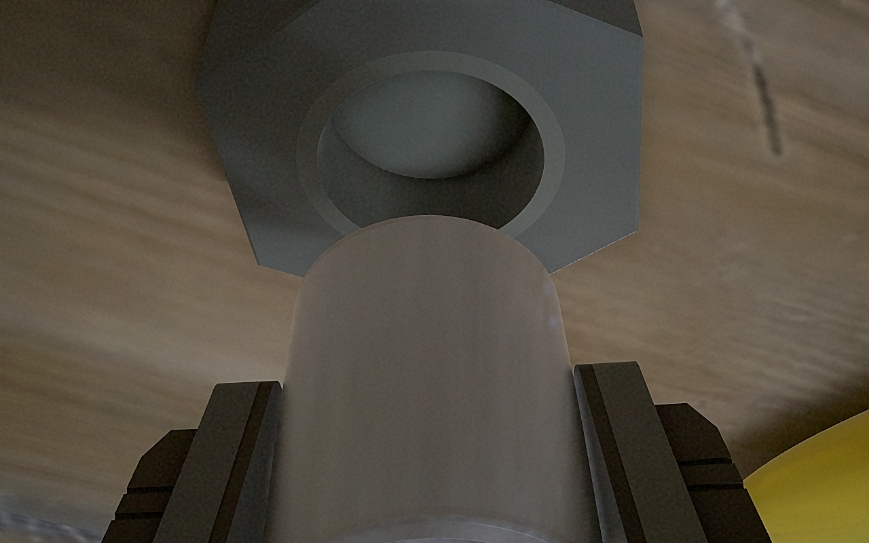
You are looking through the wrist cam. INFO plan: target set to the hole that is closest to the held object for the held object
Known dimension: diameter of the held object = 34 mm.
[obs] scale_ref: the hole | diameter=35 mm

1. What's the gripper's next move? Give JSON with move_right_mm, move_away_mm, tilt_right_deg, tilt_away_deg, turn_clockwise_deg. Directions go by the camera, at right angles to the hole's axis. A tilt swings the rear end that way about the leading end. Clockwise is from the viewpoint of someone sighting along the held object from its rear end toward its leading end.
{"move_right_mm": 0.4, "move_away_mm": 3.2, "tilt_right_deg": -1, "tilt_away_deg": 7, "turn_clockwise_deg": 0}
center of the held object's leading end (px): (427, 320)
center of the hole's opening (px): (430, 165)
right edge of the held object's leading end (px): (559, 319)
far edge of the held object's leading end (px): (427, 411)
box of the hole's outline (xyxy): [317, 70, 544, 246]
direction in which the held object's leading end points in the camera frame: [-0.02, -0.63, 0.78]
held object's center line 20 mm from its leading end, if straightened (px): (426, 452)
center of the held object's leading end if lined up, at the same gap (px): (429, 336)
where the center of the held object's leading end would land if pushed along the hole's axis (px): (428, 149)
